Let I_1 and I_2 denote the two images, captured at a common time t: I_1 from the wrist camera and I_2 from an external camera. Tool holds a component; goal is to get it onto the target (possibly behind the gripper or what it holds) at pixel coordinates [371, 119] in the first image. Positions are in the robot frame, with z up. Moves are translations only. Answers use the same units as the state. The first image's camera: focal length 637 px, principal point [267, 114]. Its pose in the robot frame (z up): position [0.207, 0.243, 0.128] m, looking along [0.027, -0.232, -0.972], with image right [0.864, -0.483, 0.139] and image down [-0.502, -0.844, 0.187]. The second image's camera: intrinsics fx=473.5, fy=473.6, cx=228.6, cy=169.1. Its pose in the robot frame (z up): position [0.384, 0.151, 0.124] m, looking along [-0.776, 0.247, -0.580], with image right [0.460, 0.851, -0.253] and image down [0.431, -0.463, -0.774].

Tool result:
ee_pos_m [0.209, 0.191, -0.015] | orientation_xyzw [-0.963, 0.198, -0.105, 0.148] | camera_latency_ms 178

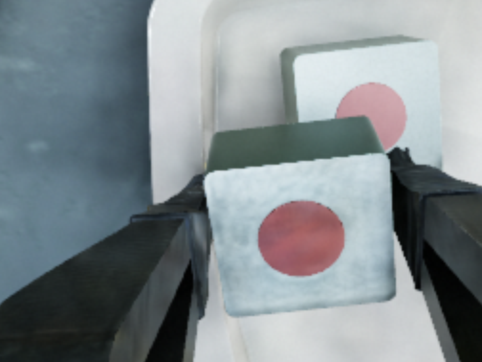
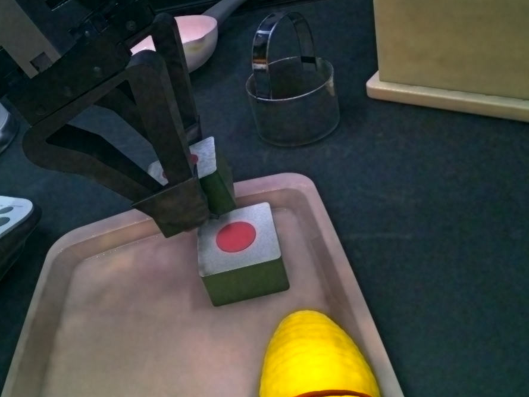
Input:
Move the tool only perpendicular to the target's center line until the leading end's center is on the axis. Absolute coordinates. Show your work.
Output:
Now at [0.209, 0.191, -0.015]
Move by [0.025, 0.004, 0.000]
x: 0.209 + 0.025 = 0.234
y: 0.191 + 0.004 = 0.195
z: -0.015 + 0.000 = -0.015
So: [0.234, 0.195, -0.015]
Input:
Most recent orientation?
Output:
[-0.963, 0.198, -0.105, 0.148]
